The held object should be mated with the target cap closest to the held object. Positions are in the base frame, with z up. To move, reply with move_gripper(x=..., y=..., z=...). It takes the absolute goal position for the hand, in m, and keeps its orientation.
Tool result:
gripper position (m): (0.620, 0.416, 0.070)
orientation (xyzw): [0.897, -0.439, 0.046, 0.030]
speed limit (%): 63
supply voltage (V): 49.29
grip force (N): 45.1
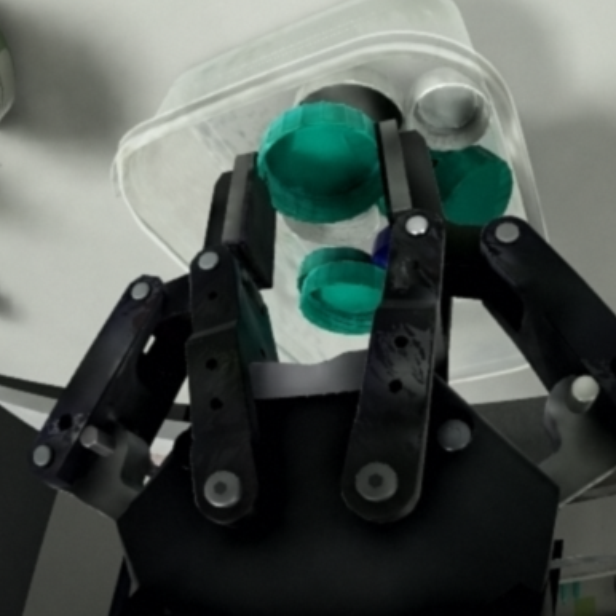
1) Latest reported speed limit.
63%
